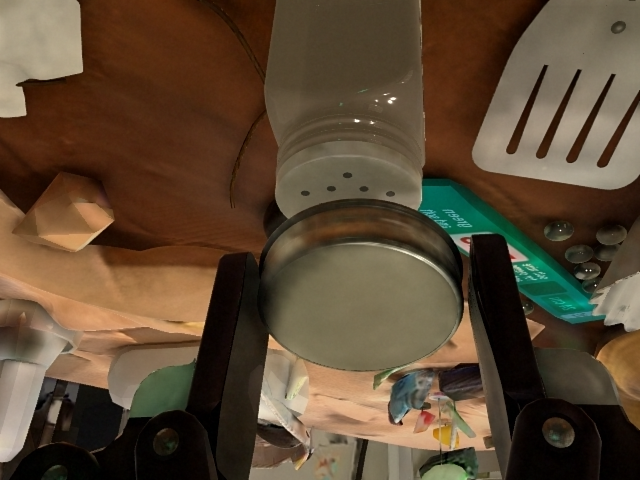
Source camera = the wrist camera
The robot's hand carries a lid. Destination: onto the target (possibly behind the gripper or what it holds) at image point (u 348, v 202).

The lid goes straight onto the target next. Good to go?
Not yet. Tilt the lid's tail end 17 degrees away from the camera, pivoting on its leading end. Shift the lid 3 mm left and 13 mm away from the camera. Then guide it straight on.

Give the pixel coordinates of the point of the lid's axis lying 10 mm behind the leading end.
(359, 310)

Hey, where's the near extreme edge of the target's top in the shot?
(348, 156)

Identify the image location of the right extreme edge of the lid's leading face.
(462, 278)

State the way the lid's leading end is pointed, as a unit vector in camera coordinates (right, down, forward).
[0.06, -0.68, 0.73]

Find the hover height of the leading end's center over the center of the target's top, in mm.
28 mm

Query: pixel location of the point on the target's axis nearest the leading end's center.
(345, 299)

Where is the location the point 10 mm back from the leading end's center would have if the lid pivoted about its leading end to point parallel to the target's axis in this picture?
(359, 317)

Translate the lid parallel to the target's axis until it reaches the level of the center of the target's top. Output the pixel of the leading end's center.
(361, 172)
